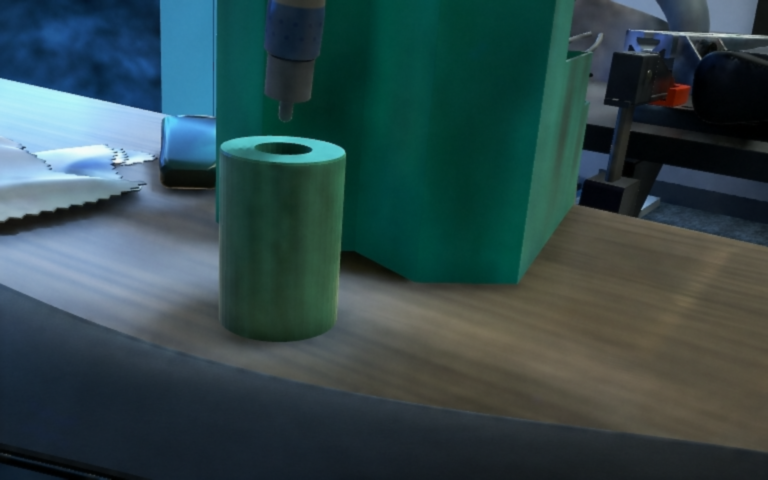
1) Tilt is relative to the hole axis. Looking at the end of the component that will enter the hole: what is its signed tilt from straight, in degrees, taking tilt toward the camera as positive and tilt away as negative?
-10°
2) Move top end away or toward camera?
away
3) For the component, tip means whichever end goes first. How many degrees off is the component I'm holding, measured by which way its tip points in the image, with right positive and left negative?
-4°
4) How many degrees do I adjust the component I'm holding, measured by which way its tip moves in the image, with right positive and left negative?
4°
